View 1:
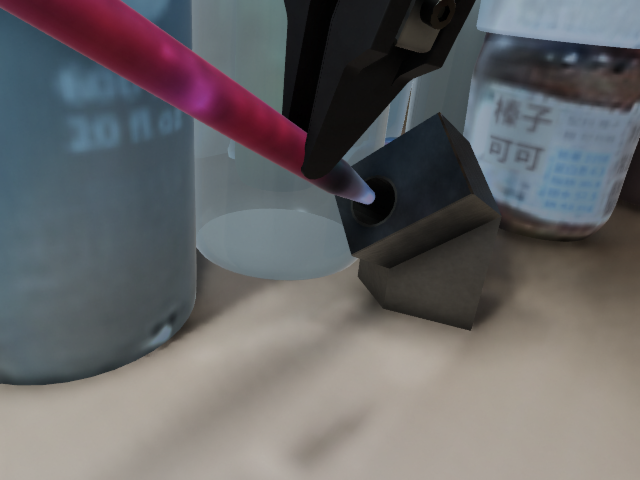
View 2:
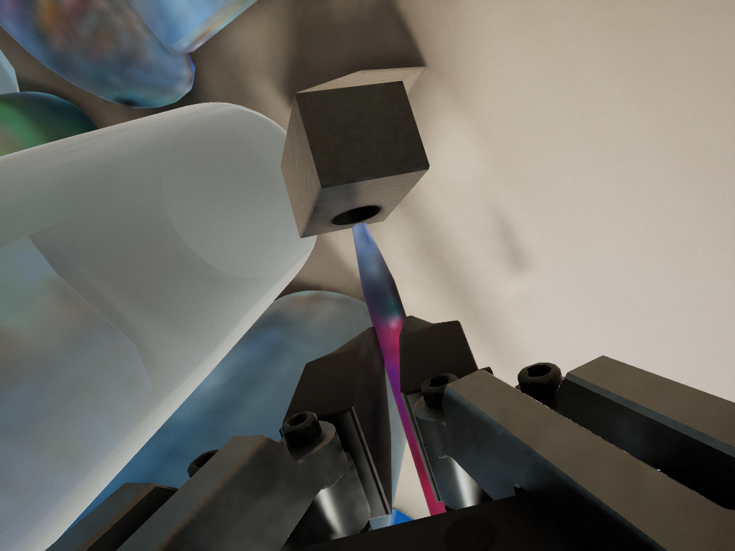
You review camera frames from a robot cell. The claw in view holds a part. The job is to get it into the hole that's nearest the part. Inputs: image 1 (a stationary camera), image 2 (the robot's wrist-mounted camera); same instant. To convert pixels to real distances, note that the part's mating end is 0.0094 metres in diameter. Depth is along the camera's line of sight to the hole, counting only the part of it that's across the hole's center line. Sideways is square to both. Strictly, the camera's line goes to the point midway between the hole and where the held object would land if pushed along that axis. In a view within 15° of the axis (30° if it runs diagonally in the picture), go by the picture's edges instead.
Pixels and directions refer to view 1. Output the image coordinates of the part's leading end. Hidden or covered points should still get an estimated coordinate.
x=368, y=197

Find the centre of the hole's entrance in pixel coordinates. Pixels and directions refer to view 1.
x=373, y=201

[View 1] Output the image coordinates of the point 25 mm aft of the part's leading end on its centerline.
x=321, y=167

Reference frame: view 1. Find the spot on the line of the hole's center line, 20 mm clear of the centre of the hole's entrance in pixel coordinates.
x=334, y=180

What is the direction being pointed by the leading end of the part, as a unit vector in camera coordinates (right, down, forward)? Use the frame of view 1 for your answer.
[0.55, 0.23, 0.80]

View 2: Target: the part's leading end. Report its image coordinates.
x=359, y=225

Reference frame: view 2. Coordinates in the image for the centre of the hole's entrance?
x=356, y=215

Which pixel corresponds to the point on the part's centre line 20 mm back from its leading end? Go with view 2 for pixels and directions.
x=380, y=292

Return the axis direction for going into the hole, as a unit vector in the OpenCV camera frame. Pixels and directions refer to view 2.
[-0.28, -0.95, 0.15]

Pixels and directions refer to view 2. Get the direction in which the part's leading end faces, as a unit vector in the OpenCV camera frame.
[-0.29, -0.93, 0.20]

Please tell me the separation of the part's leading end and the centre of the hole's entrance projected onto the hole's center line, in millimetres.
3

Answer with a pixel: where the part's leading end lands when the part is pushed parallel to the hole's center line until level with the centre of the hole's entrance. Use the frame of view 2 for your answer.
x=356, y=215

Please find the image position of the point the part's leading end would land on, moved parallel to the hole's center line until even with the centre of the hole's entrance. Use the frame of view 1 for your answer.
x=374, y=200

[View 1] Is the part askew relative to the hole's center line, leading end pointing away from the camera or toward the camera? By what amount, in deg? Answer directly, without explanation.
2° away

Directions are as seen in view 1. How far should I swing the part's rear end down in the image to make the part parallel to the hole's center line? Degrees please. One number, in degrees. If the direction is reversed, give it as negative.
2

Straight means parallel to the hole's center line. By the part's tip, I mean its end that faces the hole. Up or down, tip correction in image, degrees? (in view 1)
Up 2°

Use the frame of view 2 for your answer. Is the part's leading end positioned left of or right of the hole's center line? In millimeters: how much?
0 mm

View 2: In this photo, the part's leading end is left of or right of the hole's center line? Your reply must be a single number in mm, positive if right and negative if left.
0
